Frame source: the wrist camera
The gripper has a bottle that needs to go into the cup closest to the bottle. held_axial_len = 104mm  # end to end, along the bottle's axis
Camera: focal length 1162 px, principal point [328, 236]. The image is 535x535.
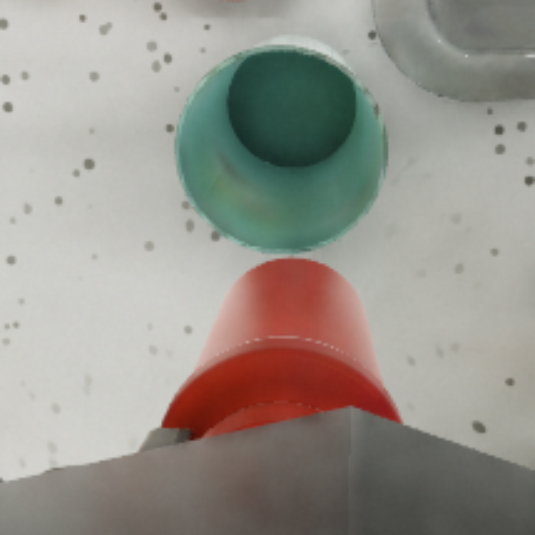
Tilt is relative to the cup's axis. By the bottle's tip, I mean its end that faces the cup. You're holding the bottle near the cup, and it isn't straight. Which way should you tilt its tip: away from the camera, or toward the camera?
toward

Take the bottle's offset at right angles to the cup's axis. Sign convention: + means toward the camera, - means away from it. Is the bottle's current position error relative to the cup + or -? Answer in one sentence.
The error is -.

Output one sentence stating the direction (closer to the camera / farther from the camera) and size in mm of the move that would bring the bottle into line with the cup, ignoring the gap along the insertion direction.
Move it 30 mm closer to the camera.

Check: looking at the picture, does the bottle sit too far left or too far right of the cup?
Too far right

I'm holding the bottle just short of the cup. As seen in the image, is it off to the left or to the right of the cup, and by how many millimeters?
To the right, 8 mm

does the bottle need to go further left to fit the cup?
yes
